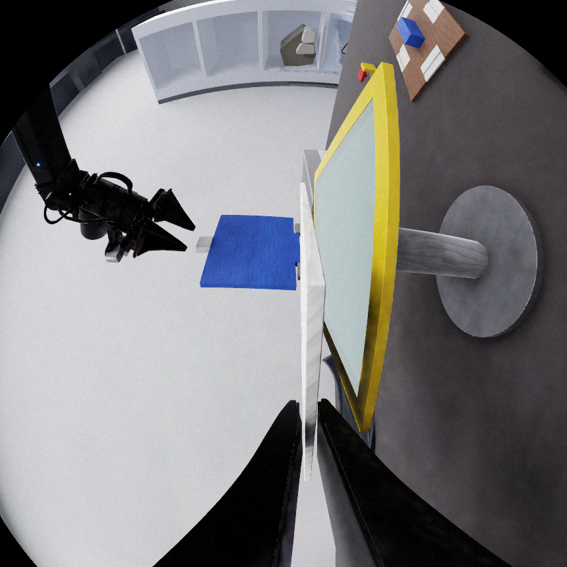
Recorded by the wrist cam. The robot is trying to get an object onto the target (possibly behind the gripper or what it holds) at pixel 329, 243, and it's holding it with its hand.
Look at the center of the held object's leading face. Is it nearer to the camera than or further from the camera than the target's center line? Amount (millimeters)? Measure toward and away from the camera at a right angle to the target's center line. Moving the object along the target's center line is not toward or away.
Can't tell exactly from this view: somewhere between 3 mm nearer and 7 mm further. I'd look again from closer, or from another side.
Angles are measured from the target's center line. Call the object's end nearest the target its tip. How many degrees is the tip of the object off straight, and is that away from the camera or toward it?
3.3°, toward the camera
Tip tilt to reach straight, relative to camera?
3.3° away from the camera.
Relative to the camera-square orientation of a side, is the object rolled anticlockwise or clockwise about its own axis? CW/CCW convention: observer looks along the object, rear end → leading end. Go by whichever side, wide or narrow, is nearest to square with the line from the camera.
clockwise
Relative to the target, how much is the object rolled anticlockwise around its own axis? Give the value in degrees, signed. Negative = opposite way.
-17.8
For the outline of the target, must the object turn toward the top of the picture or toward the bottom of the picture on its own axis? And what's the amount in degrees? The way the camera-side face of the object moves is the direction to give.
up, 17.8°
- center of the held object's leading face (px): (307, 306)
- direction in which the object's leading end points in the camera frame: [1.00, -0.01, 0.02]
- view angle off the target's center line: 79.8°
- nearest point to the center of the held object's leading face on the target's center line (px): (307, 242)
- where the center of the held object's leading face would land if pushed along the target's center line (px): (328, 306)
